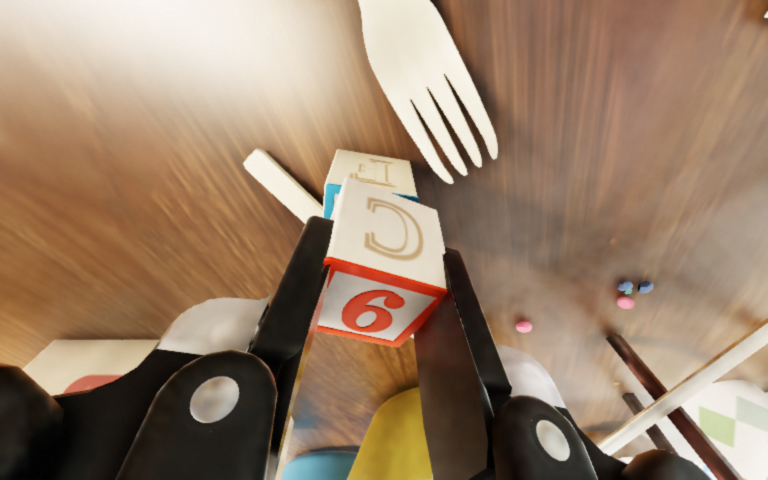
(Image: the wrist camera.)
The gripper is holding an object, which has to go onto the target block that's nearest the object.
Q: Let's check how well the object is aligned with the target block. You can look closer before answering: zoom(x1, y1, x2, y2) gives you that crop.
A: zoom(270, 150, 500, 380)
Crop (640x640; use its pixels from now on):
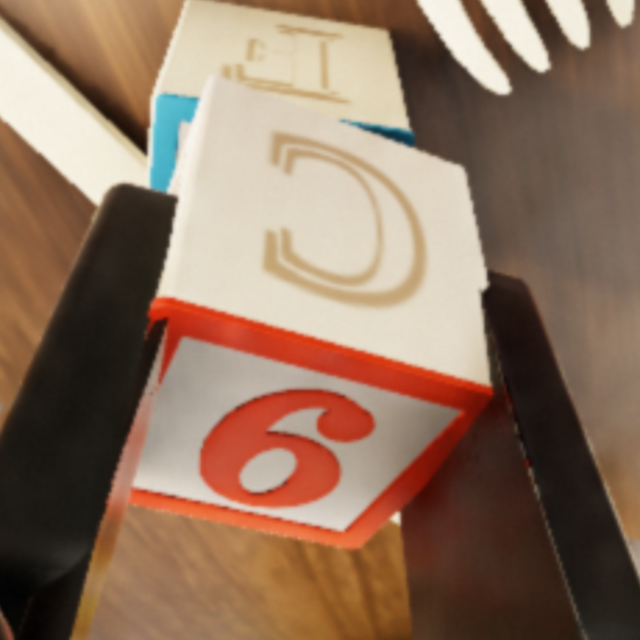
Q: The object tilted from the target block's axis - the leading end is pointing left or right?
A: right
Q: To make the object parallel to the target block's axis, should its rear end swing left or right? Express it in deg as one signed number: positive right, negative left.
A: 2
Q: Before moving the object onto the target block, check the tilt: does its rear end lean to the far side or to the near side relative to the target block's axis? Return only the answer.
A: far side
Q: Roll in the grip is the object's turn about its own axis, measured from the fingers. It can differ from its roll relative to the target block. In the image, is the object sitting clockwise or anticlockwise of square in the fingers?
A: clockwise
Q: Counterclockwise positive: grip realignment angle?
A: +6°
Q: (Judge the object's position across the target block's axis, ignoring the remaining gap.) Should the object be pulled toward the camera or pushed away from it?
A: pushed
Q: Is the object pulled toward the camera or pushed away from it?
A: pulled
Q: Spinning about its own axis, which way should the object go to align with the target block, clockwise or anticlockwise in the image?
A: It should go anticlockwise.
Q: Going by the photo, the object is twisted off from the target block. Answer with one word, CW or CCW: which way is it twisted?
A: CW
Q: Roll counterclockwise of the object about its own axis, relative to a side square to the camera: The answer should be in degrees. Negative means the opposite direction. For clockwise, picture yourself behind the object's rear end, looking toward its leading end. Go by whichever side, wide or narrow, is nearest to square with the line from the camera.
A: -17
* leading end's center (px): (292, 218)
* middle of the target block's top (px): (267, 220)
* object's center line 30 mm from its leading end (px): (270, 447)
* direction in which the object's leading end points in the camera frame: [0.04, -0.69, 0.73]
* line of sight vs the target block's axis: 34 degrees
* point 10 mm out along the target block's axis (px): (263, 272)
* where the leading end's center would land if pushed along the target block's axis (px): (293, 207)
